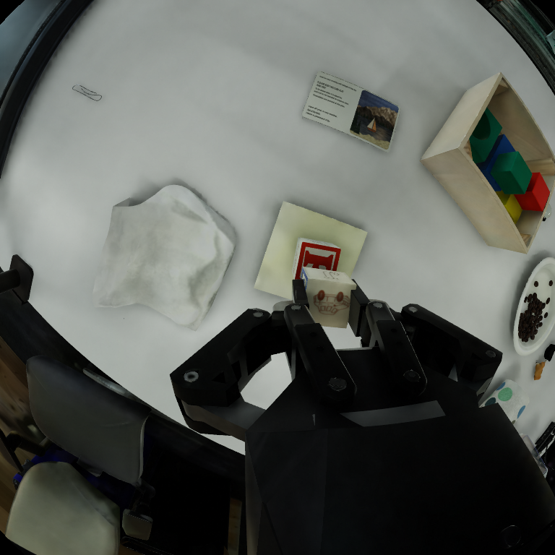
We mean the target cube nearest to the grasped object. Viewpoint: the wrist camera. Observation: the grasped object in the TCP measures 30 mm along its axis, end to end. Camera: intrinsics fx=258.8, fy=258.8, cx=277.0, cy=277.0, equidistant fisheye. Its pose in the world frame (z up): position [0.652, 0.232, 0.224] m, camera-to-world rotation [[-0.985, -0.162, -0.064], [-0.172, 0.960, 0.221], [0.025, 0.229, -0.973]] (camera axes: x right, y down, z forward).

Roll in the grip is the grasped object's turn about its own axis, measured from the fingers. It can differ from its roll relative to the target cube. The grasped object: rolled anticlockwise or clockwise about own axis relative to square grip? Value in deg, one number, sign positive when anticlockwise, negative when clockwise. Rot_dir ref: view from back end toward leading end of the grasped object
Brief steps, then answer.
Across its leading end, its midline runs from x=299, y=286 to x=340, y=291
Square in the fingers, that would run from x=299, y=289 to x=340, y=288
So it's rolled about 8° clockwise
Answer: -8

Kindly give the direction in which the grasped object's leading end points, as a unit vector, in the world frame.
[-0.01, -0.02, -1.00]

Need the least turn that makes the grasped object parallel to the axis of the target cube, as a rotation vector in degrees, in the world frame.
[1, -1, 0]

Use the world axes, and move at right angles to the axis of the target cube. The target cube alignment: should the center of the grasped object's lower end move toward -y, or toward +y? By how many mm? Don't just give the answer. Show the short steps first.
Move to the right ≈ -0.8 mm, along [-0.99, -0.17, 0.00]
Move toward the bottom of the picture ≈ -16.0 mm, along [-0.17, 0.99, 0.00]
y: -0.8 × -0.17 + -16.0 × 0.99 = -15.7 mm
Answer: 15.7 mm -y

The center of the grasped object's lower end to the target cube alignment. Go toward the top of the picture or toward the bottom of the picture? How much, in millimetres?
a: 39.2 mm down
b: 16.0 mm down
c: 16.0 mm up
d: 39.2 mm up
c

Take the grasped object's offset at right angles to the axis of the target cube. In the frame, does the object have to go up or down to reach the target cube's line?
It has to go up in the frame.

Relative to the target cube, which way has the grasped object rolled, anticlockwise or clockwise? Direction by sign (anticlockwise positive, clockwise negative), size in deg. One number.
2
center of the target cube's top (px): x=318, y=264
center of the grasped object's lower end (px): x=320, y=289
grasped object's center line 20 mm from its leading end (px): x=325, y=298
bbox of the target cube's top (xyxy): [294, 241, 341, 287]
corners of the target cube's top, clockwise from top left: x=301, y=241, x=341, y=248, x=333, y=287, x=294, y=281
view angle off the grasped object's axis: 20 deg
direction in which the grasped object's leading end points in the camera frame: [-0.01, -0.25, 0.97]

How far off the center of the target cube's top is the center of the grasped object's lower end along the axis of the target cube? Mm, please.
Can't tell exactly when looking along the axis: roughly 0 to 13 mm. A side view would help.
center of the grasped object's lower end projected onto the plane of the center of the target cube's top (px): x=318, y=286
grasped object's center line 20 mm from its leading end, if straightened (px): x=325, y=297
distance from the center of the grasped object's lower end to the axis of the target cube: 16.1 mm
